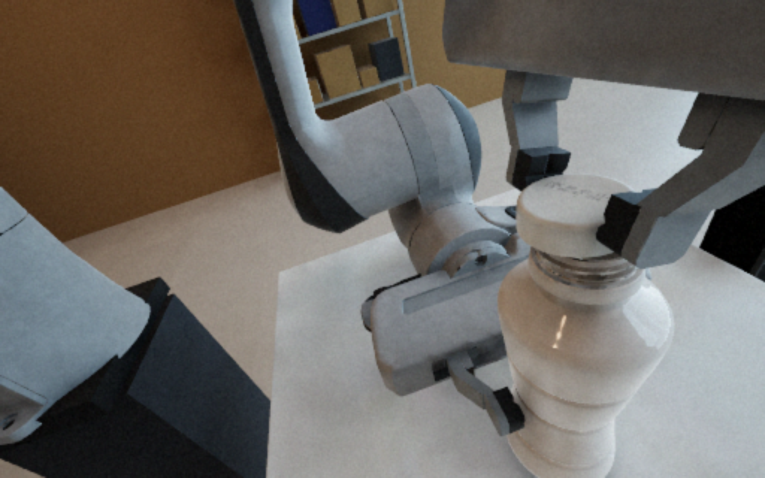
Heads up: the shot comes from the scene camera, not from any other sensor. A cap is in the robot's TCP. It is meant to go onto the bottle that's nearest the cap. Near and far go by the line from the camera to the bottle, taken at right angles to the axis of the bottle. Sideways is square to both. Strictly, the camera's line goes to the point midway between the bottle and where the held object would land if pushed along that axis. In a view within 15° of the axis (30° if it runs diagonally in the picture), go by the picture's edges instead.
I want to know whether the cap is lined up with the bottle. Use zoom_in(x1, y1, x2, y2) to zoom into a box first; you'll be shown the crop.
zoom_in(470, 120, 700, 350)
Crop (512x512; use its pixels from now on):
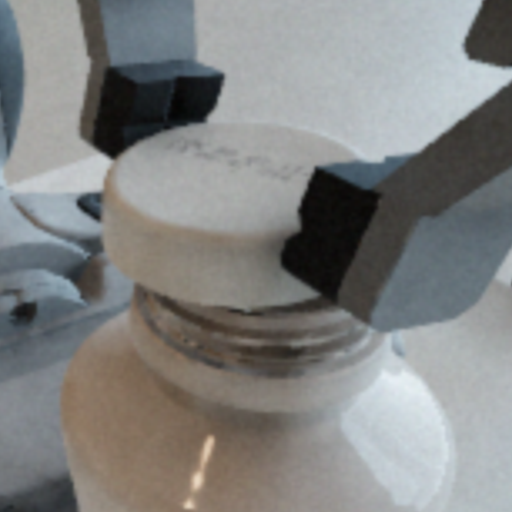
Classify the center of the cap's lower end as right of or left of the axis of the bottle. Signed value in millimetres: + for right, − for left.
-5.5
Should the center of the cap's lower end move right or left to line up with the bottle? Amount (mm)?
Right, 5.5 mm
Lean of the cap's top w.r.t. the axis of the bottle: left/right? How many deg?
Left, 1.0°
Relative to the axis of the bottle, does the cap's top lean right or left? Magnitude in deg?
Left, 1.0°
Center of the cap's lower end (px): [225, 236]
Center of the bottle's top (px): [261, 253]
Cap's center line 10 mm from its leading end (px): [230, 186]
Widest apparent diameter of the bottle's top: 235 px
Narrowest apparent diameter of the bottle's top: 118 px
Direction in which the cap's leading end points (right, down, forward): [0.25, 0.79, 0.56]
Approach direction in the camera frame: [0.24, 0.79, 0.57]
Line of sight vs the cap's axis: 54.8°
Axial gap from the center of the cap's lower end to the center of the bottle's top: 3.2 mm
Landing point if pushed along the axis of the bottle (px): [223, 251]
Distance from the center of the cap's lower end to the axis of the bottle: 5.6 mm
